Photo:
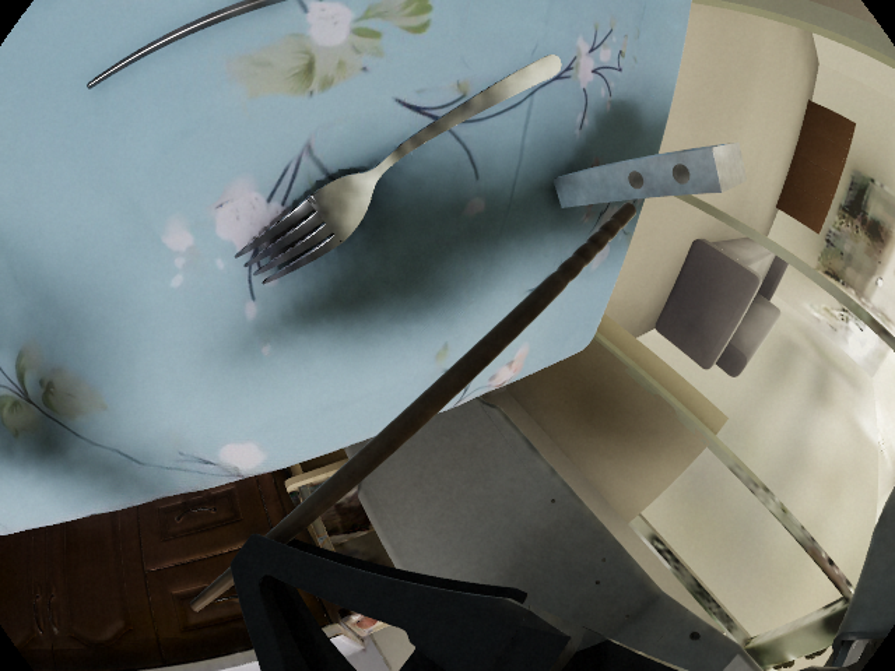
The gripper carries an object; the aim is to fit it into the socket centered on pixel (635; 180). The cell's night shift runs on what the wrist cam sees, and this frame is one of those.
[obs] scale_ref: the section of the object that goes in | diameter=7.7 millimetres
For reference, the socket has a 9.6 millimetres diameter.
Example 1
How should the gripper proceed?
Swing the object's rear end 12 degrees toward the top of the picture and 5 degrees away from the viewer, pivoting on its leading end. Shift the object 12.5 mm toward the top of the picture. Then guide it straight in.
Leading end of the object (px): [630, 208]
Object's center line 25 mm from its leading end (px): [607, 231]
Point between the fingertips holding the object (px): [252, 548]
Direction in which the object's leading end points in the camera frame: [0.71, -0.62, 0.34]
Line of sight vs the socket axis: 36 degrees
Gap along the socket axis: 13.4 mm
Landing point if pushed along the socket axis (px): [644, 203]
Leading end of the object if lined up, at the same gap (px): [621, 184]
